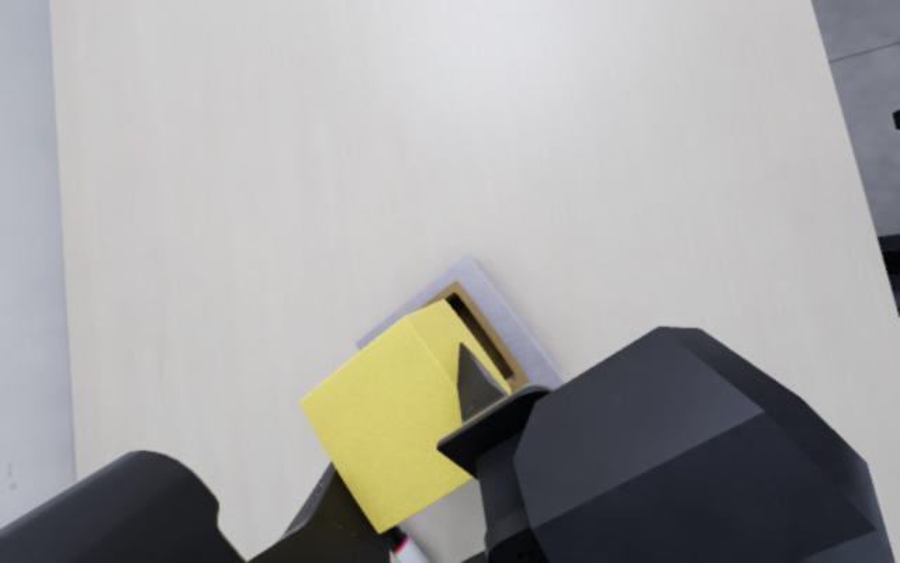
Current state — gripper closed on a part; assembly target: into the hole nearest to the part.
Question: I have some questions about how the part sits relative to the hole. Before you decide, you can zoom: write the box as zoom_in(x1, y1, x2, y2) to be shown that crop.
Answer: zoom_in(360, 230, 610, 480)
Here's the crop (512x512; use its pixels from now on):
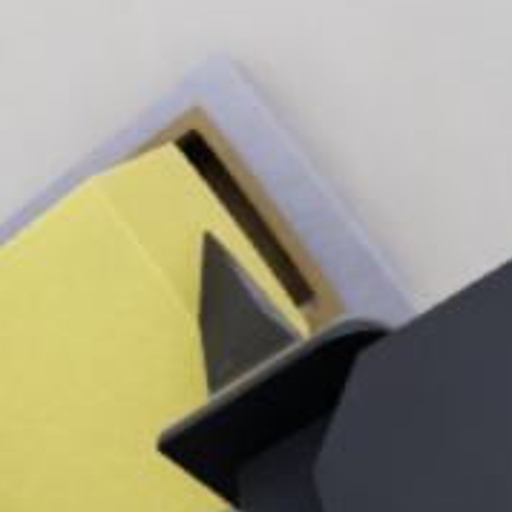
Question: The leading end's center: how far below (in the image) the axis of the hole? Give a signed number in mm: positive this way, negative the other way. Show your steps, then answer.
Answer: Leading end at [153, 295], hole at [173, 273]
Gap along the axis ≈ 14.8 mm
Pushed straight in, it lands at [169, 282]
Its miss has a component of 9.6 px toward the bottom of the picture
Scale that way ≈ 3.41 px/mm
Offset = 9.6 / 3.41 = 2.8 mm
Answer: 2.8
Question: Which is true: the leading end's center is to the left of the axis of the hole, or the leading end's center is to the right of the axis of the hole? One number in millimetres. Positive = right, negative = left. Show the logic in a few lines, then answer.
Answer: Leading end at [153, 295], hole at [173, 273]
Gap along the axis ≈ 14.8 mm
Pushed straight in, it lands at [169, 282]
Its miss has a component of 4.3 px left
Scale that way ≈ 3.24 px/mm
Offset = 4.3 / 3.24 = 1.3 mm
Answer: -1.3
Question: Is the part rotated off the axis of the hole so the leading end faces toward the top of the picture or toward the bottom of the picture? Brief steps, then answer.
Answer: Leading end at [153, 295]
50 mm back along its center line: [85, 386]
If it were straight, that would be at [74, 360]
The difference has a component of 25.7 px toward the bottom of the picture
At about 5.18 px/mm, that's 25.7 / 5.18 = 5.0 mm
Its rear end leans asin(5.0 / 50) = 6° that way, so its leading end points toward the top of the picture
Answer: Up
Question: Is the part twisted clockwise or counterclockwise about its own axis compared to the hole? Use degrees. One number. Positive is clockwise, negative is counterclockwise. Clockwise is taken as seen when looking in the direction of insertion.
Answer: 0
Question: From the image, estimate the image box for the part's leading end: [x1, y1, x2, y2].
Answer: [8, 138, 315, 444]
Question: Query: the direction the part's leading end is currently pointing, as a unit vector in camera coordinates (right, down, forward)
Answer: [0.22, -0.06, 0.97]
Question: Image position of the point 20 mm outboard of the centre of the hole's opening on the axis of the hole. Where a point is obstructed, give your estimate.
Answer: [152, 290]
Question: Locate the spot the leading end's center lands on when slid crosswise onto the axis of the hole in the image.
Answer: [158, 285]
